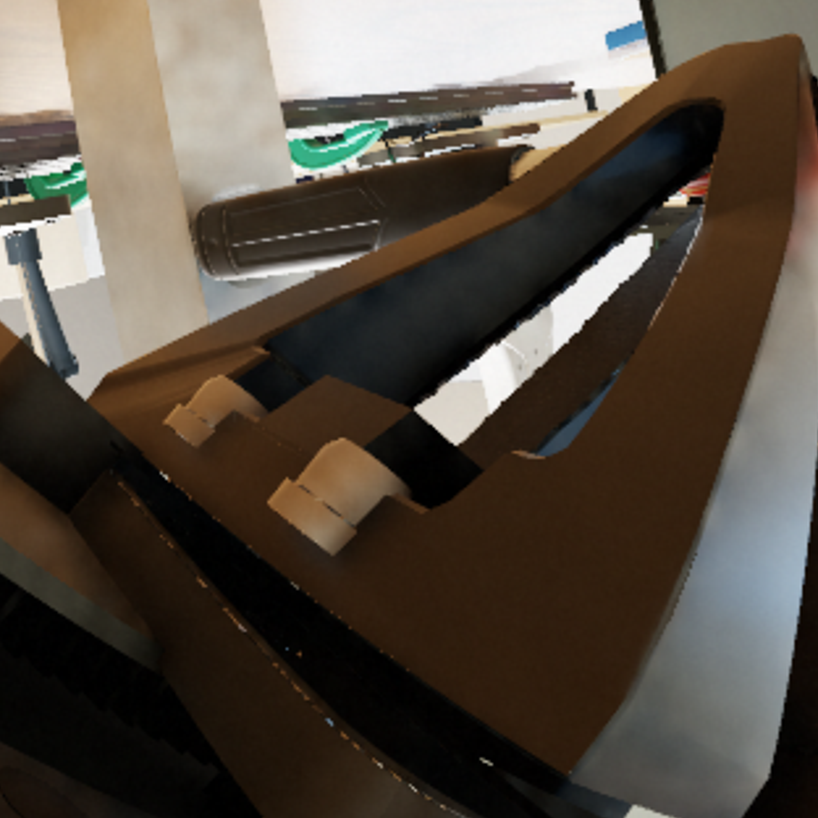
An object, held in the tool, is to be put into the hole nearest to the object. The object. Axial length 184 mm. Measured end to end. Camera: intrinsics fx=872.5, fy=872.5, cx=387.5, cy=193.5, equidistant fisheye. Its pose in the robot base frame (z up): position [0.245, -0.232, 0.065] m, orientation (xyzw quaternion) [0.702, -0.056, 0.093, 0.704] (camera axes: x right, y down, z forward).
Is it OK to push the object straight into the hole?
Not yet. Move the object 9 mm away from the camera. Then slide it straight in.

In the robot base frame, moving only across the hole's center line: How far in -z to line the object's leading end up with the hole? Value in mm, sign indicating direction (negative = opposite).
0

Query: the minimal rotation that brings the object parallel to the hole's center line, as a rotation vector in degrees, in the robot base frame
[0, 0, 1]

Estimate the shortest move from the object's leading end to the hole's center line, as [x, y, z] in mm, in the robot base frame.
[6.8, -5.8, 0.3]

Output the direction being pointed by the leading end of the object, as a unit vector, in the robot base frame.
[-0.66, -0.75, 0.00]

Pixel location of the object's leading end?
[212, 242]

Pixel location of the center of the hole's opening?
[247, 235]

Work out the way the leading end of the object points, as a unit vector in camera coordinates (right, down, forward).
[-0.69, 0.14, 0.71]

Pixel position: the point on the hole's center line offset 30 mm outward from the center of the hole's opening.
[335, 219]

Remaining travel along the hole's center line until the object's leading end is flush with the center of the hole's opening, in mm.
0 mm

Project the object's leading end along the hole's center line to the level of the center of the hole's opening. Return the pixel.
[212, 242]
